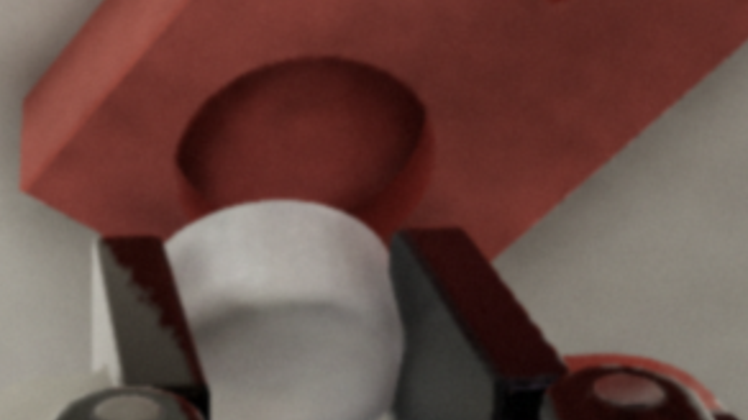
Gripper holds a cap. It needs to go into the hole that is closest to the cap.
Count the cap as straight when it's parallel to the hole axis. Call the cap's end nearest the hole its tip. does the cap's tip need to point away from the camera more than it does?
yes
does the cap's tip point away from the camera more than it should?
no
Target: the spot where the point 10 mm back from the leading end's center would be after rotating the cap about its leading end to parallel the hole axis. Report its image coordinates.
[272, 359]
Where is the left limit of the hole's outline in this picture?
[174, 187]
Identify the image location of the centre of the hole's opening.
[303, 166]
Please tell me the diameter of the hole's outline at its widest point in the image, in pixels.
265 px
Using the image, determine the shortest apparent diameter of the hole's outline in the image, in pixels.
204 px
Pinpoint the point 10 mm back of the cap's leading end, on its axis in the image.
[274, 364]
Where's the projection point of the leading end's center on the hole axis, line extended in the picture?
[318, 255]
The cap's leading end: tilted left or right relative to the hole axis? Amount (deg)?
left, 1°
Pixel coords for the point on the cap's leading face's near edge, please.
[249, 202]
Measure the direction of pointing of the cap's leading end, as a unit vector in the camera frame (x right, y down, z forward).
[-0.01, -0.74, 0.67]
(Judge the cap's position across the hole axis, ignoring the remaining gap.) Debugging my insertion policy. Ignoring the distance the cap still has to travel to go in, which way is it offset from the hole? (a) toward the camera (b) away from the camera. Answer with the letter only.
b
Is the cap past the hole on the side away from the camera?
Yes
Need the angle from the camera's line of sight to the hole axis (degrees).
38°
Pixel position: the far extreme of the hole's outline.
[316, 263]
